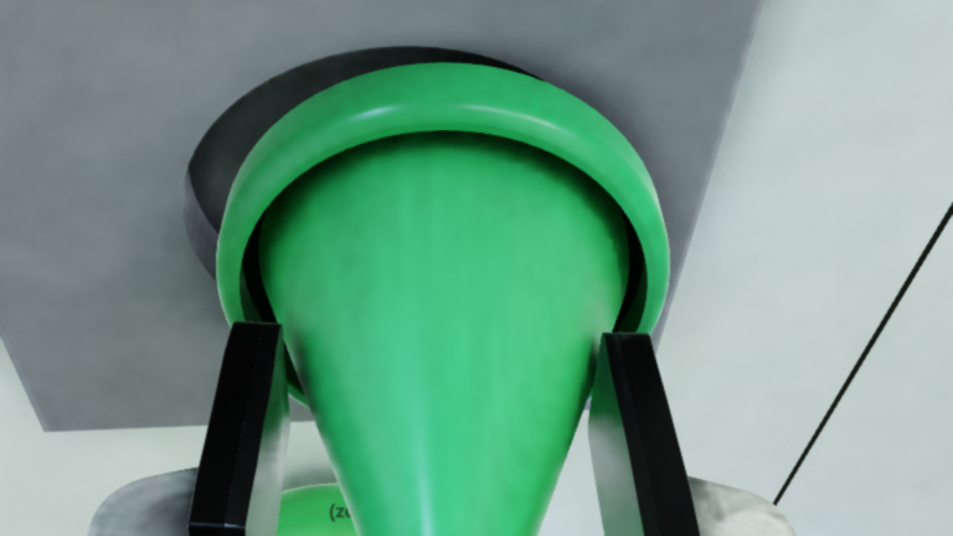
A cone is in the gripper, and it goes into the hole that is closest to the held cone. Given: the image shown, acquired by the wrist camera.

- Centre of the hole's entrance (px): (403, 218)
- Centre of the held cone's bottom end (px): (444, 253)
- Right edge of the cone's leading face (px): (661, 245)
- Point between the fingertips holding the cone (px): (443, 362)
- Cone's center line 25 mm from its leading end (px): (445, 364)
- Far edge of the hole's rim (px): (415, 345)
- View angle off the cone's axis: 39.4°
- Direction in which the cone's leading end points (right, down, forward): [-0.03, -0.64, 0.76]
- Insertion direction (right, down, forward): [-0.08, -0.76, 0.64]
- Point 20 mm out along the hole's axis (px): (408, 314)
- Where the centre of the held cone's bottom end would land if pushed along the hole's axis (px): (441, 215)
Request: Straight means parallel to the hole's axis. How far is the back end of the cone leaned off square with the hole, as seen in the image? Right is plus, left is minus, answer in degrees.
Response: -2.9°
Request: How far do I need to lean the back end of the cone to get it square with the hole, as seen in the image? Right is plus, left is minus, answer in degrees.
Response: 2.9°
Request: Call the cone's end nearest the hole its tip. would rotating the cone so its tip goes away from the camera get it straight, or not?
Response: no
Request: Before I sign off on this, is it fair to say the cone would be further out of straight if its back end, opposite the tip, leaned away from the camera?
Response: No
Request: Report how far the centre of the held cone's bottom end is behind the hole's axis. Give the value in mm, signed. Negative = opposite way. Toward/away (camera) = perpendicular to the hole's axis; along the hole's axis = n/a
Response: -0.1
